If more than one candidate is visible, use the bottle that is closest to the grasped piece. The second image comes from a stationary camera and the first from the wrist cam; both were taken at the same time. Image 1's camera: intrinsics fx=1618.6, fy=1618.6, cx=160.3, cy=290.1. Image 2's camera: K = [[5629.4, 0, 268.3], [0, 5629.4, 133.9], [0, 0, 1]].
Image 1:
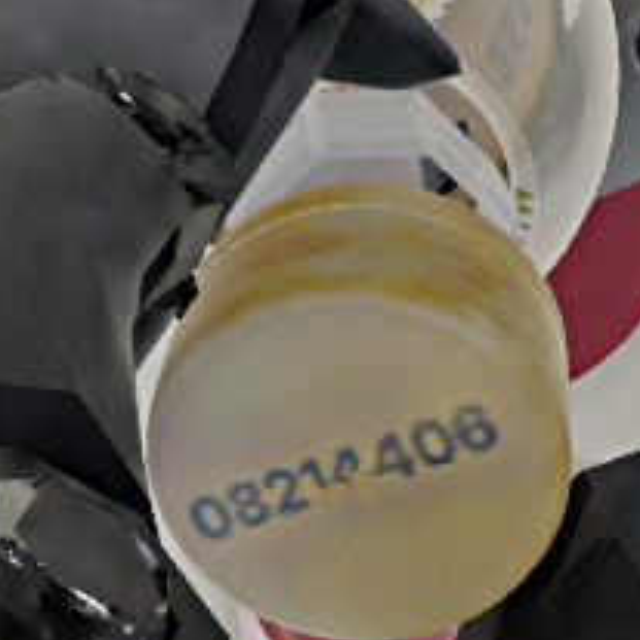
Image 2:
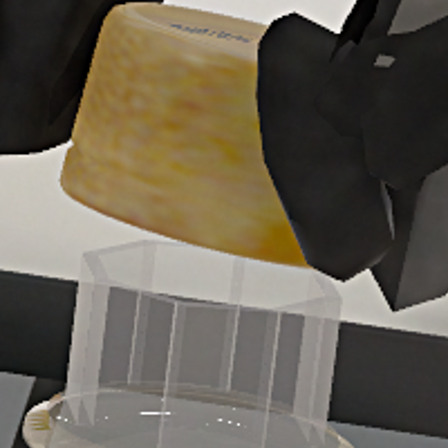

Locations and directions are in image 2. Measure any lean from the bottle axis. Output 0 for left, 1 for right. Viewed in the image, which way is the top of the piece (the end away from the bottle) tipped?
1
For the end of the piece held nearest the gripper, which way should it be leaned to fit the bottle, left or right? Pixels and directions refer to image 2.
left
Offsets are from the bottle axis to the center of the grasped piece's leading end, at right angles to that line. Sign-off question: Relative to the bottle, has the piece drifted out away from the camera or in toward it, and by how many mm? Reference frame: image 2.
Out away from the camera, 5.1 mm
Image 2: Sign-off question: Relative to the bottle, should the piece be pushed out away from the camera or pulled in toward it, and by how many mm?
In toward the camera, 5.1 mm
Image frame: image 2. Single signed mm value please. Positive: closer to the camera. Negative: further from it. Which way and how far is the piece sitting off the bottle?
-5.1
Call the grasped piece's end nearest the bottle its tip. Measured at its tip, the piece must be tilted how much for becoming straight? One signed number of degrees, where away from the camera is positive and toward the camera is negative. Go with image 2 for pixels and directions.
+6°
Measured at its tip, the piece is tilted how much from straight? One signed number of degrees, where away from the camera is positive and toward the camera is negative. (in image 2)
-6°
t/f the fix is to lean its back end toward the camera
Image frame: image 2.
true
